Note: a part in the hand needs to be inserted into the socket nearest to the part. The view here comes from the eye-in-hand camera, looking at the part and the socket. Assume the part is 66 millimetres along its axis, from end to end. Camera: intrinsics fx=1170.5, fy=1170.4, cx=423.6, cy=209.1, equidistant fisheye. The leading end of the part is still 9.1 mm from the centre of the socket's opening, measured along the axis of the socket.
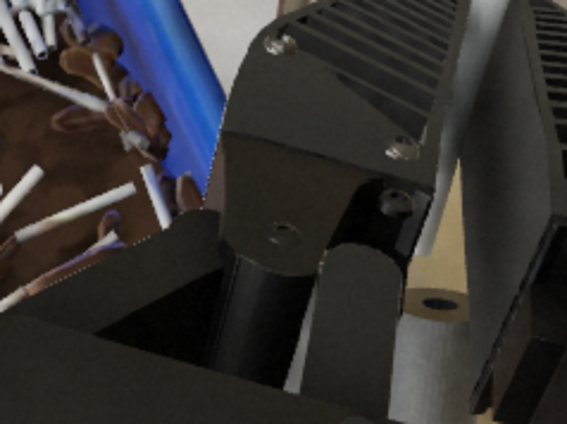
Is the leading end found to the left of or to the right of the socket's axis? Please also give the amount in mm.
left, 4.7 mm
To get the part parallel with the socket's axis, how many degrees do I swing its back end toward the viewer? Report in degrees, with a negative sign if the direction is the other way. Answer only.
-1
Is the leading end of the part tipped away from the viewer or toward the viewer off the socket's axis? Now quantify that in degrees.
away, 1 degree
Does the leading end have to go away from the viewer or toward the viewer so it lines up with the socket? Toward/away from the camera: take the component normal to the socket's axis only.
away
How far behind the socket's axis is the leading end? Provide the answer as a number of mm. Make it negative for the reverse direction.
-3.5
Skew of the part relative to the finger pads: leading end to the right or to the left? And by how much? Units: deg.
0 degrees
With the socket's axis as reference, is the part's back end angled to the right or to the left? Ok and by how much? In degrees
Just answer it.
right, 9 degrees
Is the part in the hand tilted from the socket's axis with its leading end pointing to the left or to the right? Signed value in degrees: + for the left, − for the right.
+9
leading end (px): (416, 251)
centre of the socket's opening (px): (440, 304)
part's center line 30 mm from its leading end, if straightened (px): (439, 54)
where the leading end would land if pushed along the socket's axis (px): (409, 307)
